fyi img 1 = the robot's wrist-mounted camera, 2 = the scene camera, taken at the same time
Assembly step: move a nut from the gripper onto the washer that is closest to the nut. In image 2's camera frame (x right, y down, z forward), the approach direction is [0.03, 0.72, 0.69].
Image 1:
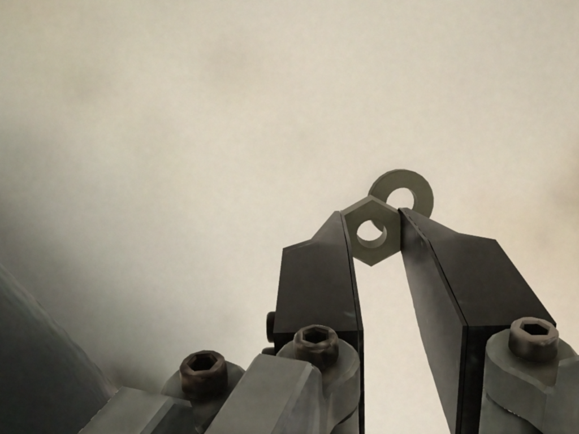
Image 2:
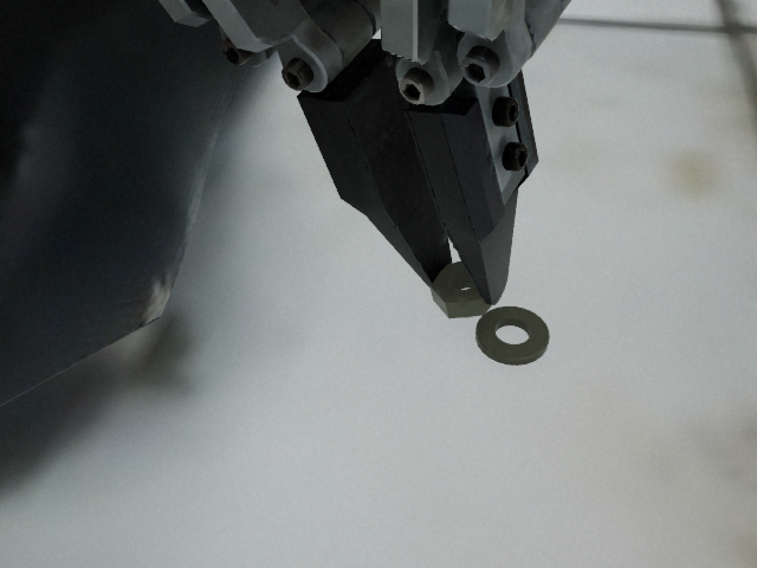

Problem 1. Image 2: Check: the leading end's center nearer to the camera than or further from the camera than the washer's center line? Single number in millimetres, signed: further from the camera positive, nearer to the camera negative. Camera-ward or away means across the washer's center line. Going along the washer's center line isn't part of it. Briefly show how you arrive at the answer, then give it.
Image 2: leading end at [467, 299], washer at [512, 331]
Image 1: leading end at [369, 226], washer at [402, 204]
Let g be the gap along the axis, d the offset away from image 2's camera, and s the offset to the right in image 2
s ≈ -11.3 mm
In image 2 it looks 5.9 mm out along the axis: 0.68 g + 0.73 d + 0.03 s = 5.9
In image 1 it looks -4.2 mm out along the axis: 0.39 g - 0.75 d + 0.54 s = -4.2
Solving: g = 7.6 mm, d = 1.4 mm
So: 1.4
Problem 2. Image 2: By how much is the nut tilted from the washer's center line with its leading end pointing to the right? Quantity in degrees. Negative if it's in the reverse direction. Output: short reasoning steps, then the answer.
Leading end at [467, 299]
10 mm back along its center line: [460, 266]
If it were straight, that would be at [469, 267]
The difference has a component of 9.4 px to the left
At about 4.44 px/mm, that's 9.4 / 4.44 = 2.1 mm
Its rear end leans asin(2.1 / 10) = 12° that way, so its leading end points to the right
So: 12
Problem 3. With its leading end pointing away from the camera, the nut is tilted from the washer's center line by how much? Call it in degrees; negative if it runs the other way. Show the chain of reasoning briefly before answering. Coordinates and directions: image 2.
Leading end at [467, 299]
10 mm back along its center line: [460, 266]
If it were straight, that would be at [469, 267]
The difference has a component of 0.8 px further from the camera
At about 2.99 px/mm, that's 0.8 / 2.99 = 0.3 mm
Its rear end leans asin(0.3 / 10) = 2° that way, so its leading end points nearer to the camera
So: -2
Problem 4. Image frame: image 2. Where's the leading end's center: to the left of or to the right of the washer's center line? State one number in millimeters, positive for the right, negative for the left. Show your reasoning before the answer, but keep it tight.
Leading end at [467, 299], washer at [512, 331]
Gap along the axis ≈ 7.6 mm
Pushed straight on, it lands at [465, 321]
Its miss has a component of 47.7 px to the left
Scale that way ≈ 4.21 px/mm
Offset = 47.7 / 4.21 = 11.3 mm
So: -11.3
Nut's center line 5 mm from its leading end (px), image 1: [371, 232]
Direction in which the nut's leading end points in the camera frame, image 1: [0.04, -0.28, 0.96]
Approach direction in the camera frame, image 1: [-0.16, -0.21, 0.97]
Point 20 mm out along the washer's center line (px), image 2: [521, 269]
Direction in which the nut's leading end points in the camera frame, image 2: [0.23, 0.75, 0.63]
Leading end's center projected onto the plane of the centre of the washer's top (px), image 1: [360, 219]
